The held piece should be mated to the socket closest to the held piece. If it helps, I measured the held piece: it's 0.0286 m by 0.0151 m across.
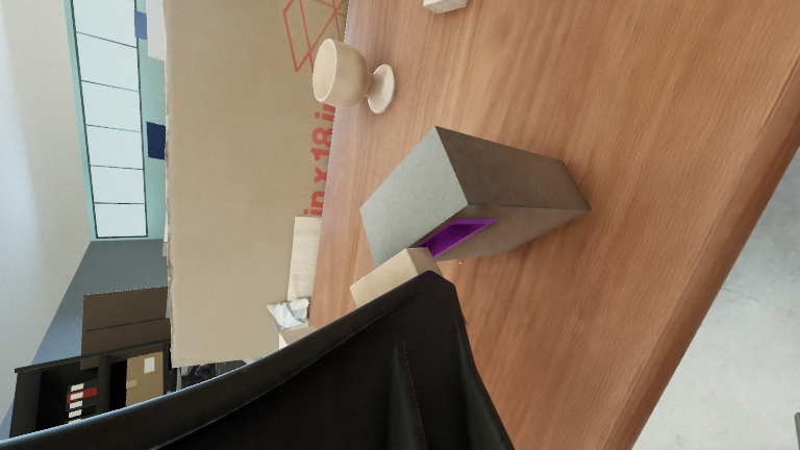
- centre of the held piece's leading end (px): (388, 266)
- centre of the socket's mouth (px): (440, 243)
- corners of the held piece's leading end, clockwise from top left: (348, 287), (404, 247), (428, 246), (375, 281)
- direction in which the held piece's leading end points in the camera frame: [-0.42, -0.85, 0.32]
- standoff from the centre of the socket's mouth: 3 mm
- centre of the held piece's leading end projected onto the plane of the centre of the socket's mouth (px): (385, 258)

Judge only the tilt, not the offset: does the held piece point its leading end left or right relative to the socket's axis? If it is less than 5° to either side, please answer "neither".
left

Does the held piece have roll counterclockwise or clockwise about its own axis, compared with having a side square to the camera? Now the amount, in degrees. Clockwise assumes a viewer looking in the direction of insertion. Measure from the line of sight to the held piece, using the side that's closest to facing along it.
counterclockwise, 36°

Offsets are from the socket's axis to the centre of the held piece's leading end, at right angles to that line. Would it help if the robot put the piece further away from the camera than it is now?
Yes

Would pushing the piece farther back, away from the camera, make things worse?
No

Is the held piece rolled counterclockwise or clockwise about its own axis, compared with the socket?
clockwise

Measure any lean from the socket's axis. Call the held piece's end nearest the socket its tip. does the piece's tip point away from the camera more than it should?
no

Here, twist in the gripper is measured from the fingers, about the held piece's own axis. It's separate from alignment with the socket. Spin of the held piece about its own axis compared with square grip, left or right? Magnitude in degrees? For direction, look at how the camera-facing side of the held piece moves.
right, 6°
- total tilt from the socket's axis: 8°
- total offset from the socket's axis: 21 mm
